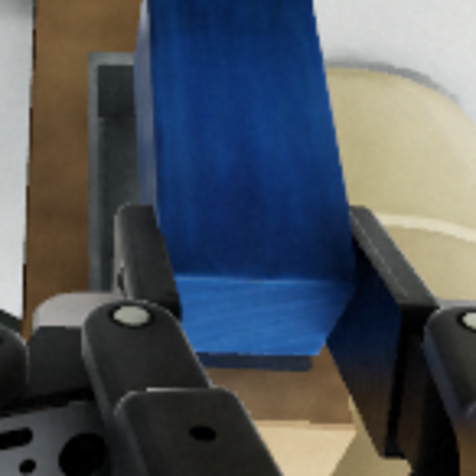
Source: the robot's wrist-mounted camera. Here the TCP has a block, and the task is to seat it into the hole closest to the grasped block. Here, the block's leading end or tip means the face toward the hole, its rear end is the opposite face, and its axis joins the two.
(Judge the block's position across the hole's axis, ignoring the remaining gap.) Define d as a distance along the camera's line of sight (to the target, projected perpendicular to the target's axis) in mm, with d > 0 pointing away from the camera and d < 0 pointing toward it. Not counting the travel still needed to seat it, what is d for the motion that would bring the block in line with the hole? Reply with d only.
2
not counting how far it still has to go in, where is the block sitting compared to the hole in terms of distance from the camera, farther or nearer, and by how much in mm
nearer, 2 mm
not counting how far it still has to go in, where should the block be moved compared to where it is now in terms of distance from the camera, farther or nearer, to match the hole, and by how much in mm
farther, 2 mm
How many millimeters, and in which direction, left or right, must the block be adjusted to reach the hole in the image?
6 mm, left
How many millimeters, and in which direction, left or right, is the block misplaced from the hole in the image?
6 mm, right
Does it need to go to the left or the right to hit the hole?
left
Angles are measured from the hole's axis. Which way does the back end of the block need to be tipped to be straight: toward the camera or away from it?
The back end needs to be tipped away from the camera.
